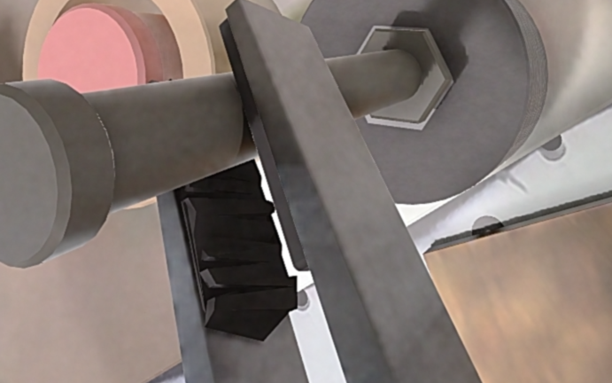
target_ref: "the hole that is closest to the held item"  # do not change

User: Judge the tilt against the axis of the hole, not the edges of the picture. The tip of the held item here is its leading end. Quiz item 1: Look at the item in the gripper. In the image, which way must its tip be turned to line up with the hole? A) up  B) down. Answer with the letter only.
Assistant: B

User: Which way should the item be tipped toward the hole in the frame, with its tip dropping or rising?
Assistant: dropping

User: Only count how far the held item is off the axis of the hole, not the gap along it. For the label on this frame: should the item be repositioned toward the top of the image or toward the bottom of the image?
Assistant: Bottom

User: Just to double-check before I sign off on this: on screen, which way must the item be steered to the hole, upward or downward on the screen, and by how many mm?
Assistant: Downward, 0.8 mm

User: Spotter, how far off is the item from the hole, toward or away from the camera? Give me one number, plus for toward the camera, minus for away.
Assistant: +4.9 mm

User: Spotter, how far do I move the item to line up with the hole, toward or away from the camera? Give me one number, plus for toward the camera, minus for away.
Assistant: -4.9 mm
